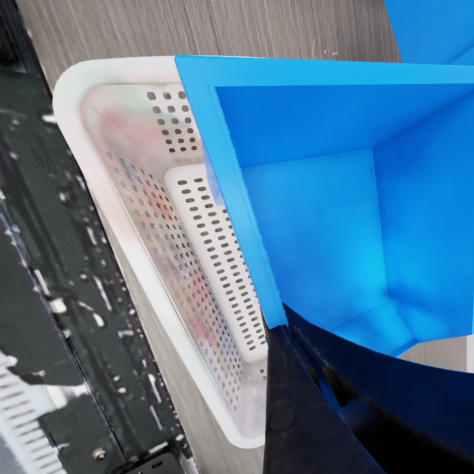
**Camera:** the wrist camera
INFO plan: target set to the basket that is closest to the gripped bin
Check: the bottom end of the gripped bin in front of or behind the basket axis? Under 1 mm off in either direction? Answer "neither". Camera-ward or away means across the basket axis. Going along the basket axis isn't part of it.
behind

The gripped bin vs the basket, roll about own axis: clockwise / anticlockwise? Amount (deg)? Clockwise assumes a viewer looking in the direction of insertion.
clockwise, 1.3 deg

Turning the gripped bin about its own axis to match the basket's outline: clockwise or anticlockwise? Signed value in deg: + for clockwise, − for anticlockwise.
-1.3

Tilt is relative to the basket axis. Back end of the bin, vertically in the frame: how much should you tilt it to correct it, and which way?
5.6°, up

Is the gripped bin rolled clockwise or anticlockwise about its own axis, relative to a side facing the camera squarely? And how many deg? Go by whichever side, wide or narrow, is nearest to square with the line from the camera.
anticlockwise, 30.5 deg

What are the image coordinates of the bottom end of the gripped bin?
(324, 252)

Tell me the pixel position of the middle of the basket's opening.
(304, 262)

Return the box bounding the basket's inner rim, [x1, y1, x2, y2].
[49, 79, 405, 450]

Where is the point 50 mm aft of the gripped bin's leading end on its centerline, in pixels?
(353, 260)

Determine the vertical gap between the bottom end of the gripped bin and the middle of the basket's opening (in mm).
13 mm

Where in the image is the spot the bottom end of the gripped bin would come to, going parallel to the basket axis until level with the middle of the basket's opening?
(318, 252)
